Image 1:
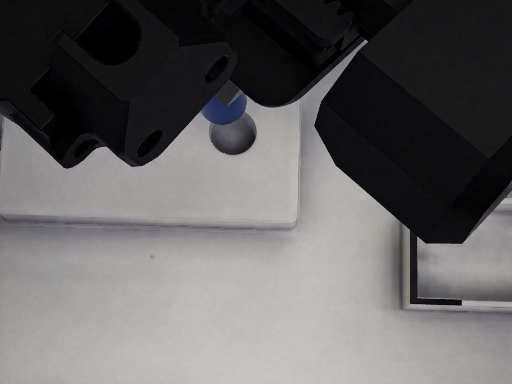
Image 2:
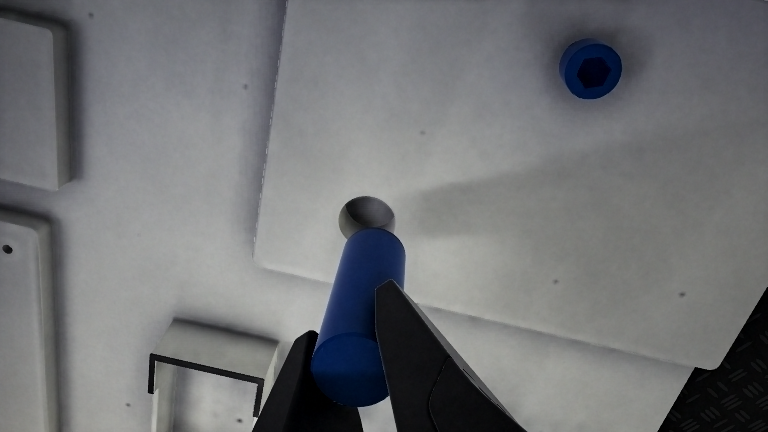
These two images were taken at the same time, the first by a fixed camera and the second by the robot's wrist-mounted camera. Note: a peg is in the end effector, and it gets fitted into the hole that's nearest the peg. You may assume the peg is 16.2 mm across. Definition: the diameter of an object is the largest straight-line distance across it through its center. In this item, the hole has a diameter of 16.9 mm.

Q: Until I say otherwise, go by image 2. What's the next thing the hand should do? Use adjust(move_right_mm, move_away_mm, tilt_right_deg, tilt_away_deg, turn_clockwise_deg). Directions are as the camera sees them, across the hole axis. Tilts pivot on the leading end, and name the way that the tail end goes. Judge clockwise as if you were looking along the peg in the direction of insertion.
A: adjust(-3.9, 3.2, -1, 5, 0)
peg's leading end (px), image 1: (222, 101)
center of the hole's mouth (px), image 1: (232, 131)
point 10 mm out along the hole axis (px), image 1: (232, 124)
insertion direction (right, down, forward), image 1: [-0.02, 0.20, 0.98]
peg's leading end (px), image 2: (374, 255)
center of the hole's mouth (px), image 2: (366, 222)
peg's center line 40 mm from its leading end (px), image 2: (359, 343)
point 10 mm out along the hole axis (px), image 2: (363, 238)
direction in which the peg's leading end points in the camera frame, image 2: [0.06, -0.37, 0.93]
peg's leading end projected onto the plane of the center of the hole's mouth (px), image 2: (382, 216)
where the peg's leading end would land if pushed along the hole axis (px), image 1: (223, 120)
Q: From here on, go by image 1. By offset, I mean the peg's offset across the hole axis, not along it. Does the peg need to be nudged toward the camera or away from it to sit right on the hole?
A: Toward it
